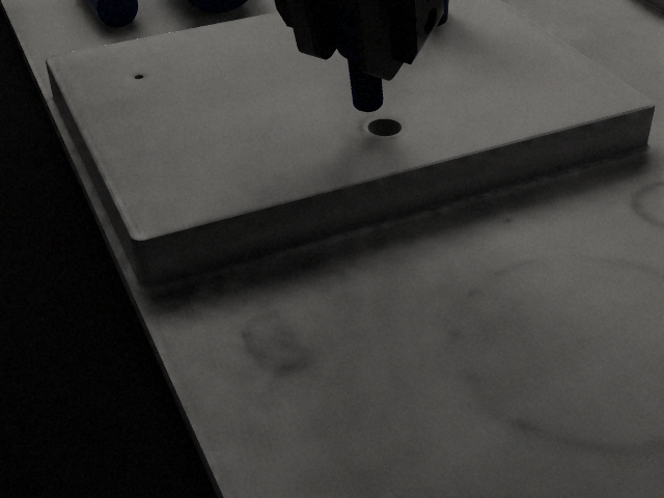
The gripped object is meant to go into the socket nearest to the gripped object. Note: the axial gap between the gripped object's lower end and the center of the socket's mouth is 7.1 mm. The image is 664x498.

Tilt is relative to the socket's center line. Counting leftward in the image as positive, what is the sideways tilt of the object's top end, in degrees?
4.7°
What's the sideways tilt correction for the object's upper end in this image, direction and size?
Right, 4.7°
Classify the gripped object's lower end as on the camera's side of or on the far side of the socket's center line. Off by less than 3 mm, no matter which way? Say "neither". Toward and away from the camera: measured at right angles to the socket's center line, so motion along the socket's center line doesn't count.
neither
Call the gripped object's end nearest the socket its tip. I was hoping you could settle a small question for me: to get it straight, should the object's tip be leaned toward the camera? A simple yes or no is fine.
Yes
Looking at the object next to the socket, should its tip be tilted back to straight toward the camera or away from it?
Its tip should be tilted back toward the camera.
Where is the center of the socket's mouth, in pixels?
(384, 127)
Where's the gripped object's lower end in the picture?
(368, 102)
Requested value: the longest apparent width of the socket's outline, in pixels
33 px
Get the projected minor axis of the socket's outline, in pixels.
17 px
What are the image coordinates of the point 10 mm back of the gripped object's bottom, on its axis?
(365, 74)
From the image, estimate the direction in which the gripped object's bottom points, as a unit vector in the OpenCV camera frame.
[0.11, 0.60, 0.79]
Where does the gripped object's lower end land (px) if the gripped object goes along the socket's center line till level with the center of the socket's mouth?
(368, 125)
